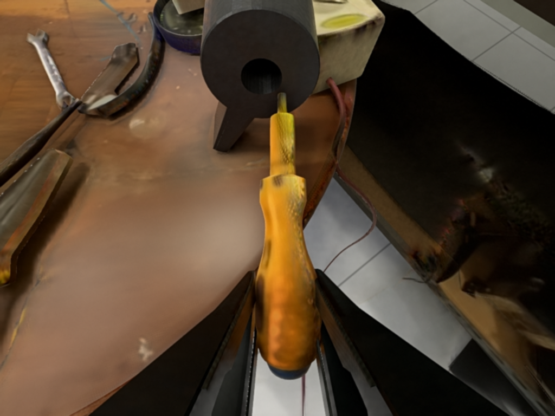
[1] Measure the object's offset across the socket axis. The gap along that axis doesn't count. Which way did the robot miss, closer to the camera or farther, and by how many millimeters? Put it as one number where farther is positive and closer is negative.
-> +8.3 mm

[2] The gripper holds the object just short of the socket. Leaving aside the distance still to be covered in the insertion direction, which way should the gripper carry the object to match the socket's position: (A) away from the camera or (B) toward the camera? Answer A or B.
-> B

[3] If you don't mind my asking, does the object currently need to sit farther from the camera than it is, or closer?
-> closer

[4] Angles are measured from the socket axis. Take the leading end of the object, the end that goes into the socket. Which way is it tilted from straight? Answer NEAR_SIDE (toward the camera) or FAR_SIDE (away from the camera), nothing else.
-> NEAR_SIDE

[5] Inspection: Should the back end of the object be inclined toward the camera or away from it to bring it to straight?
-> The back end should be inclined 14° toward the camera.

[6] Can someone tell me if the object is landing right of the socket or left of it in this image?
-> It's landing right of it.
